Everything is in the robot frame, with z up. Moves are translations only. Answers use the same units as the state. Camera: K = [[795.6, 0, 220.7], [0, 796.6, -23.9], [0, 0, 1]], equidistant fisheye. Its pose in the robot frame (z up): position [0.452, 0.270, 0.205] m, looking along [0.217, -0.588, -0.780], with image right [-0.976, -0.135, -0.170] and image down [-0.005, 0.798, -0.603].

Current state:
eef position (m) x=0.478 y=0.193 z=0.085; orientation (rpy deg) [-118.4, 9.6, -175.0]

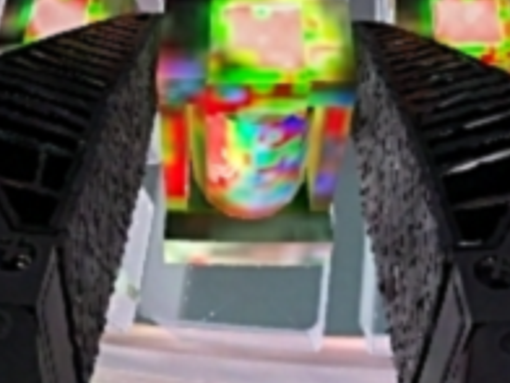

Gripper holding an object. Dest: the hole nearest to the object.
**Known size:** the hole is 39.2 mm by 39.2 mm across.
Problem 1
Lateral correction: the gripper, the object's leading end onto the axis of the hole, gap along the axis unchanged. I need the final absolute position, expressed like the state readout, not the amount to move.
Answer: x=0.481 y=0.198 z=0.085

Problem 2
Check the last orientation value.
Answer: [-118.4, 9.6, -175.0]

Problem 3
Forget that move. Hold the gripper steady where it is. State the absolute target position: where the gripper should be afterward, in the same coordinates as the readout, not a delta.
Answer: x=0.478 y=0.193 z=0.085
